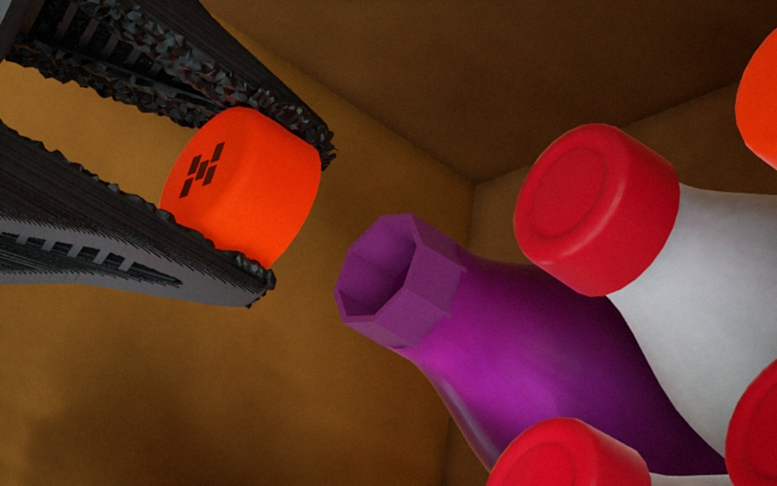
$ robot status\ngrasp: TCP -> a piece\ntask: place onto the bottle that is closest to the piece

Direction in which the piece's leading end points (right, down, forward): [0.74, 0.48, 0.48]
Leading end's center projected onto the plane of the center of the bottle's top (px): [380, 278]
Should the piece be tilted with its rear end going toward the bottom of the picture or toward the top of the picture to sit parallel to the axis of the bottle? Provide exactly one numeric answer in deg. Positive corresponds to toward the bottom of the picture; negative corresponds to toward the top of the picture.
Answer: 1
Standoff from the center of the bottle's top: 29 mm
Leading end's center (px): [267, 212]
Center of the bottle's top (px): [377, 268]
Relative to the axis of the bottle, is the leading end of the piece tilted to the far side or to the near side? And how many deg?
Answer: 5 deg to the near side
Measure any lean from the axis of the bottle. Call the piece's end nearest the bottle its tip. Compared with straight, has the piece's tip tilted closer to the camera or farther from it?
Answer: Closer to the camera.
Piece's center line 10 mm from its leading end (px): [227, 186]
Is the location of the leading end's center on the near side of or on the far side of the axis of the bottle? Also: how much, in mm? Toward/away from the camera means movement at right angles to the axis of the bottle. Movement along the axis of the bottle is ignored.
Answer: 3 mm to the near side
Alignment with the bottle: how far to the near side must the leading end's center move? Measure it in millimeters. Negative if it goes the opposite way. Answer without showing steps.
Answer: -3
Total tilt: 5 deg
